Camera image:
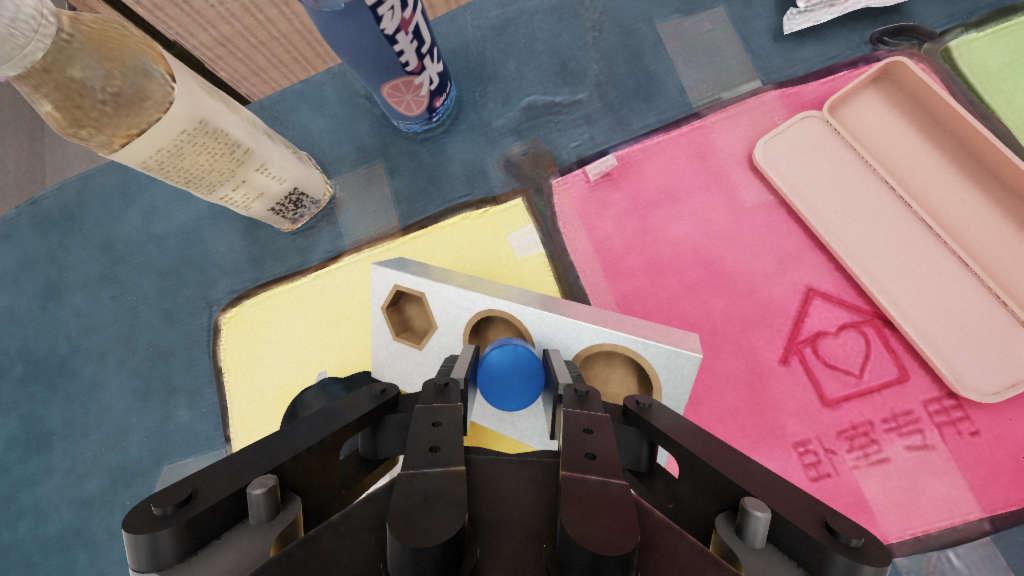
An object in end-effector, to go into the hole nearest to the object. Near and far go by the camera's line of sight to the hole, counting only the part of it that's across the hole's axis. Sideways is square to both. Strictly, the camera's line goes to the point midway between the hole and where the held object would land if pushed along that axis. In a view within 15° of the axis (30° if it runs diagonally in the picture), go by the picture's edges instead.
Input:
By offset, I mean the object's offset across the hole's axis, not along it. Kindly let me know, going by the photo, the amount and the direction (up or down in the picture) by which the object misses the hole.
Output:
Down, 11 mm
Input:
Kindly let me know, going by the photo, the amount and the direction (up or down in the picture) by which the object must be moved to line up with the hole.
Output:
Up, 11 mm
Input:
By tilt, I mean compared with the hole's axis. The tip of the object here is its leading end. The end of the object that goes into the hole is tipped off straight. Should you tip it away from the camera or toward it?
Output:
toward
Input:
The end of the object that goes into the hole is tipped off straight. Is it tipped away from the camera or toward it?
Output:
away
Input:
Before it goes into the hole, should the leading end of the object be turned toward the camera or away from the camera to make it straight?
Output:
toward
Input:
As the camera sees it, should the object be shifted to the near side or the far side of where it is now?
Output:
the far side
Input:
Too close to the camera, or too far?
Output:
Too close.
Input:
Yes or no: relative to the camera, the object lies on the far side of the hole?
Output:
No
